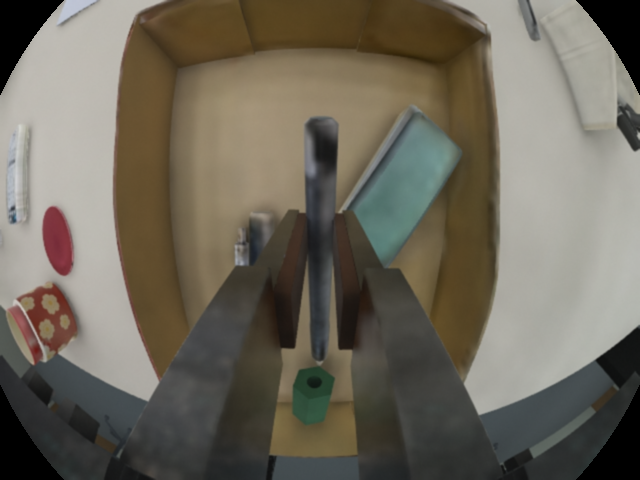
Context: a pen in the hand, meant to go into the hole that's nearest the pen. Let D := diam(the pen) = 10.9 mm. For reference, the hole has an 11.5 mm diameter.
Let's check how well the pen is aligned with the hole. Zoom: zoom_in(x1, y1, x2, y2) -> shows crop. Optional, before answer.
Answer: zoom_in(280, 310, 380, 410)
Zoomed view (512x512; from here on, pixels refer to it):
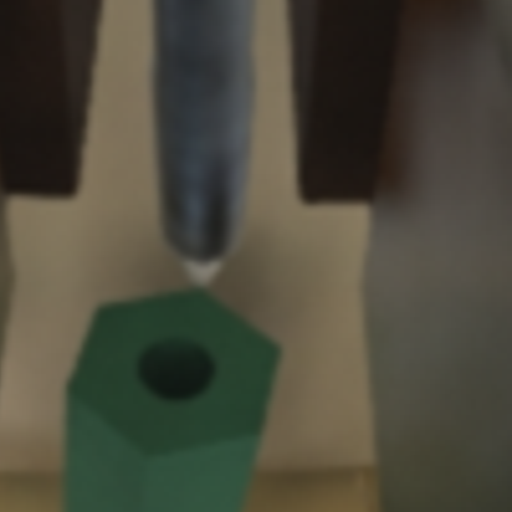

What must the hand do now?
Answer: Swing the pen's back end 3 deg to the right and 15 deg further from the camera, pivoting on its leading end. Shift the pen 2 mm to the left and 4 mm nearer to the camera. Then push it straight in.

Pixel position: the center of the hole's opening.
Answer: [176, 369]

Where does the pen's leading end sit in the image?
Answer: [201, 283]

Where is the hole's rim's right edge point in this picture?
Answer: [214, 374]

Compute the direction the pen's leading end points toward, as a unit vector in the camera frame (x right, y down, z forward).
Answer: [0.00, 0.78, 0.62]

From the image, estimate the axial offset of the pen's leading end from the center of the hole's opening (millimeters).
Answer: 18 mm

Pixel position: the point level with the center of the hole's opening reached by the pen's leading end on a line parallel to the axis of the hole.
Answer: [191, 350]

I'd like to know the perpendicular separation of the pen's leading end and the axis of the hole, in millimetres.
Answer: 4 mm
